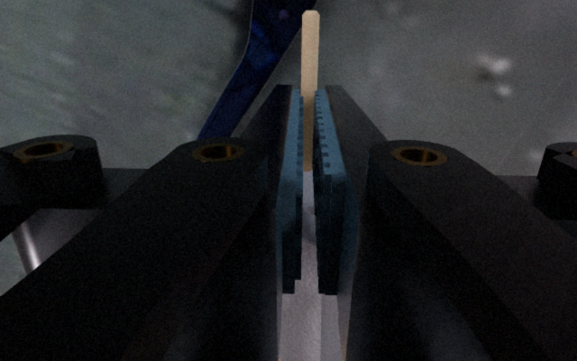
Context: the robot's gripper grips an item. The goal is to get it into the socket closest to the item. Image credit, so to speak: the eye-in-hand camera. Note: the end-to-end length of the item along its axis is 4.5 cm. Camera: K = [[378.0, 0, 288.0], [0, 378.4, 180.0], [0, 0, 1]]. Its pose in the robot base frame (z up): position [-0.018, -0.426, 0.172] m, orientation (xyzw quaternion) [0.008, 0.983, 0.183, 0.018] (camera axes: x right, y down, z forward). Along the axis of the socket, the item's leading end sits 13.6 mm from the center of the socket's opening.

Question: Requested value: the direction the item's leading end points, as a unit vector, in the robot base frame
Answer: [0.03, 1.00, -0.09]

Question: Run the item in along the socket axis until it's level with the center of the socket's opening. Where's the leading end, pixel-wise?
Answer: (306, 210)

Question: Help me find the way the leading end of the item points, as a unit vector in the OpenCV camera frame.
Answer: [0.00, 0.90, 0.44]

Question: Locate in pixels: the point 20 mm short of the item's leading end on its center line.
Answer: (308, 106)

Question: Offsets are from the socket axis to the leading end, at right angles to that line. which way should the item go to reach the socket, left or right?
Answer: right

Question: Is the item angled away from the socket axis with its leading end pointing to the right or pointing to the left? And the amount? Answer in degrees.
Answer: 1 deg left

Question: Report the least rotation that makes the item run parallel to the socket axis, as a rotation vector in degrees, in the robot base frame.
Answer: [5, 0, 1]

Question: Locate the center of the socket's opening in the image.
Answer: (315, 210)

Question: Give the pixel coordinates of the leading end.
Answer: (306, 170)

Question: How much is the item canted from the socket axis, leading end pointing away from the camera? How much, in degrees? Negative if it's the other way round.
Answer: 5

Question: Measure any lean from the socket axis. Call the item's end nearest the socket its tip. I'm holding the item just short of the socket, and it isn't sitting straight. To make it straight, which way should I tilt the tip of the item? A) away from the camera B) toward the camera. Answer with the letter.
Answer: B
